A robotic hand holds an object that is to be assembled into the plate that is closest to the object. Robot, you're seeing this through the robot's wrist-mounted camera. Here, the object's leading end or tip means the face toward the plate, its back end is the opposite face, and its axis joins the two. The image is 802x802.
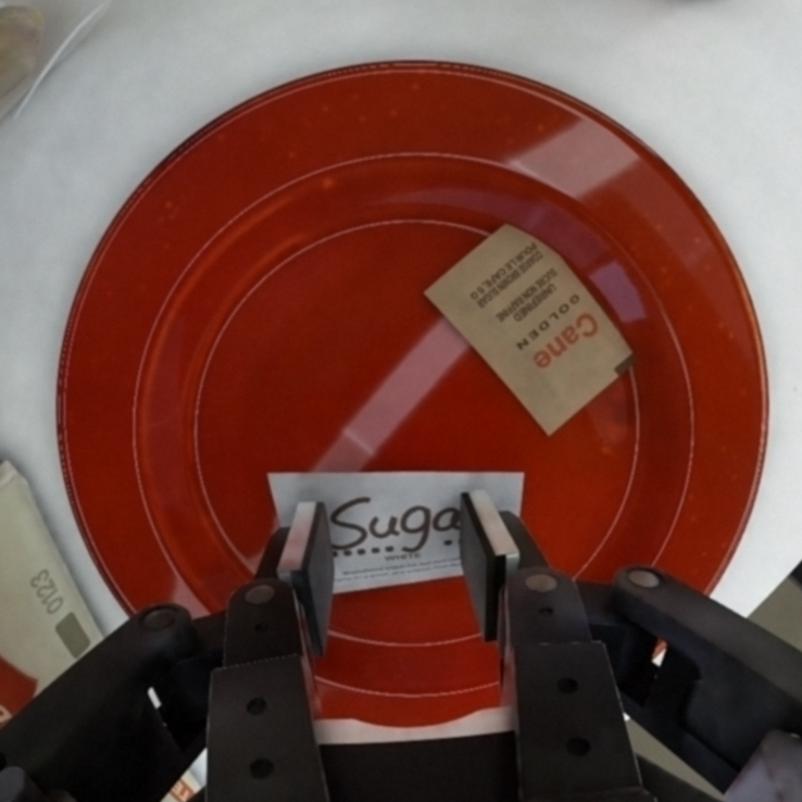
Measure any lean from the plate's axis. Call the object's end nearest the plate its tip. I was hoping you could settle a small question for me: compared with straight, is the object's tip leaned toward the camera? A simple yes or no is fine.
Yes
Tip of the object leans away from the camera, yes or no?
No
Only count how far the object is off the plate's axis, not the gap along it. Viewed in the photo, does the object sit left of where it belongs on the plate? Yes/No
Yes
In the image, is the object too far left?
Yes
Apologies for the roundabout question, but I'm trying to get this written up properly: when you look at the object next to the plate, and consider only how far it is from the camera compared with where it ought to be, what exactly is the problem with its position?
It's too far from the camera
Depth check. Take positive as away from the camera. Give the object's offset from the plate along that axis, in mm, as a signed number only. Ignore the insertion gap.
+10.5
